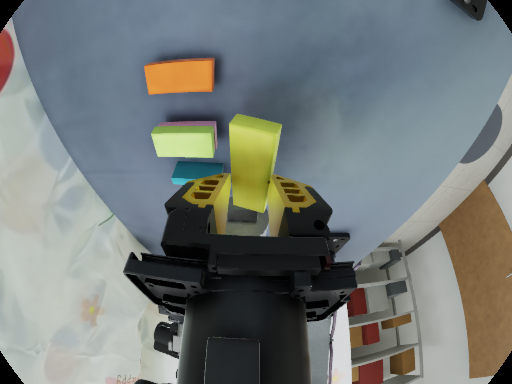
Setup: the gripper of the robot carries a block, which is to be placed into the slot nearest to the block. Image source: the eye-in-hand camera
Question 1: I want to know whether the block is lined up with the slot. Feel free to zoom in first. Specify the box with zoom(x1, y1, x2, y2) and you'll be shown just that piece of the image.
zoom(180, 80, 330, 230)
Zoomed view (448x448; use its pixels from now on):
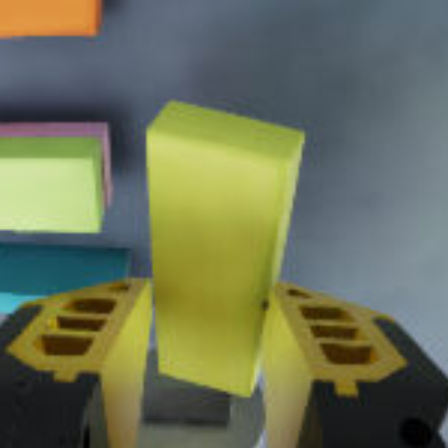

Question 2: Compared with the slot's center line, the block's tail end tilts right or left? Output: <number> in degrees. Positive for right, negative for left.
-1

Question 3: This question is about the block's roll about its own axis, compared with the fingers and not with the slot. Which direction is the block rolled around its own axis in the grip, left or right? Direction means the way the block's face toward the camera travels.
Left

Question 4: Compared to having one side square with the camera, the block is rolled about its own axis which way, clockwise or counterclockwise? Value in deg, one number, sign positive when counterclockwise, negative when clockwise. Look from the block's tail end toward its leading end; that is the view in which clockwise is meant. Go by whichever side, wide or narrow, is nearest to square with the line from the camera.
-16

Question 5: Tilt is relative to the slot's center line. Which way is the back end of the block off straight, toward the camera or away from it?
Toward the camera, by 4°.

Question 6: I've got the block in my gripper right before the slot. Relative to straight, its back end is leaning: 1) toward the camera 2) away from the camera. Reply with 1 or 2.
1

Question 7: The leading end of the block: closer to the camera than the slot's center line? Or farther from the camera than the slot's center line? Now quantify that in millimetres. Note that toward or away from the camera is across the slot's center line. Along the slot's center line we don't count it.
0 mm

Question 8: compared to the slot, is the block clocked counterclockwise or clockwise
clockwise

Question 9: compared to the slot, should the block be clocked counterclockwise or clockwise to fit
counterclockwise

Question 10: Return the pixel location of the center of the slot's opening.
(184, 407)

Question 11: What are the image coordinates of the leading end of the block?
(210, 371)

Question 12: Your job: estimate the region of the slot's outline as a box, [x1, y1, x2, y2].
[133, 385, 232, 426]

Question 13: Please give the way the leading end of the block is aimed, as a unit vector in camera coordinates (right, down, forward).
[-0.06, 0.57, 0.82]

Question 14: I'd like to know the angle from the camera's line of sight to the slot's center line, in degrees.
32°

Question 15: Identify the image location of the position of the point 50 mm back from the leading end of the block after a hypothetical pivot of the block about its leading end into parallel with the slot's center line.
(219, 258)

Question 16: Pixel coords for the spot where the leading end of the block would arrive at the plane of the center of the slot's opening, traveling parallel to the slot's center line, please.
(207, 407)
